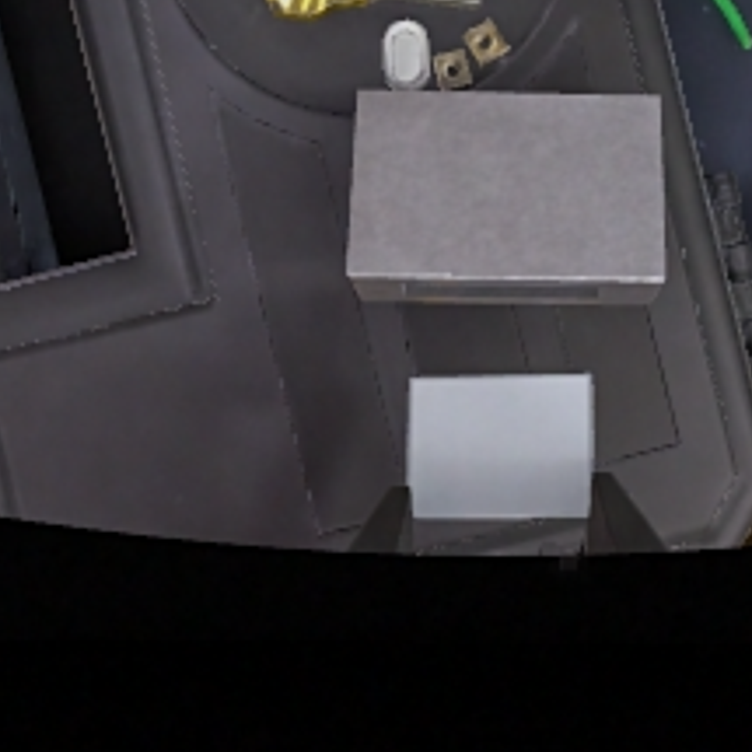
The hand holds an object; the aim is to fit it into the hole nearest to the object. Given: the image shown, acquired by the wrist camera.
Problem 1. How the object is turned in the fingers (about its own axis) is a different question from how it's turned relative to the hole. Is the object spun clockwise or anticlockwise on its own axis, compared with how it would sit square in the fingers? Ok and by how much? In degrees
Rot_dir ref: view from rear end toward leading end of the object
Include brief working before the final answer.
Across its leading end, its midline runs from (411, 379) to (591, 375)
Square in the fingers, that would run from (409, 376) to (591, 377)
So it's rolled about 8° anticlockwise
=> anticlockwise, 8 deg
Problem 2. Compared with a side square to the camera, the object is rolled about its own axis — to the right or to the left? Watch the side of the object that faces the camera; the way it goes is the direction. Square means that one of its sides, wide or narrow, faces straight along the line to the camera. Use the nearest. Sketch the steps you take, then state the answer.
Across its leading end, its midline runs from (411, 379) to (591, 375)
Square to the camera, that would run from (409, 376) to (591, 377)
So it's rolled about 7° to the left
=> left
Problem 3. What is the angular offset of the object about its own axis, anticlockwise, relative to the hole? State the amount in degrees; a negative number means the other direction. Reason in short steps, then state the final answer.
Across its leading end, its midline runs from (411, 379) to (591, 375)
Matched to the hole, that would run from (409, 376) to (591, 377)
So it's rolled about 7° anticlockwise
=> 7
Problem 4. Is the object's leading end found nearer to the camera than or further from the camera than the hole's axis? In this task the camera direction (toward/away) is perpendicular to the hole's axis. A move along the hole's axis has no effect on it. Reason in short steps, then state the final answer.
Leading end at (500, 377), hole at (502, 291)
Gap along the axis ≈ 14.7 mm
Pushed straight in, it lands at (502, 283)
Its miss has a component of 8.0 px nearer to the camera
Scale that way ≈ 1.79 px/mm
Offset = 8.0 / 1.79 = 4.5 mm
=> nearer
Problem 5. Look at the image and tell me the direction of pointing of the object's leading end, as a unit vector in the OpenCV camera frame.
[0.00, -0.96, 0.26]
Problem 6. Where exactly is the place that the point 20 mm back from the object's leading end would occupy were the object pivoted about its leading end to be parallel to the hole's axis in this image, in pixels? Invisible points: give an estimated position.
(498, 512)
